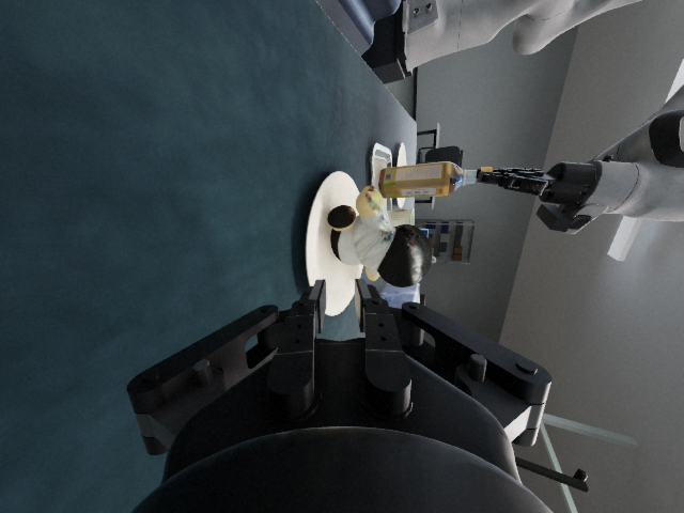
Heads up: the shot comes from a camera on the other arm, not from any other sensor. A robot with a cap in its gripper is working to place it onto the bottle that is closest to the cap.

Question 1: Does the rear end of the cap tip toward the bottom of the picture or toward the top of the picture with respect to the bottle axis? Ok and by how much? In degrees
Down, 5.1°
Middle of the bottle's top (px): (475, 176)
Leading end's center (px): (479, 175)
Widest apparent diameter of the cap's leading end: 16 px
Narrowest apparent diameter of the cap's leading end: 2 px
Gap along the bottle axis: 7.7 mm
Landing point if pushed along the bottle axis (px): (474, 175)
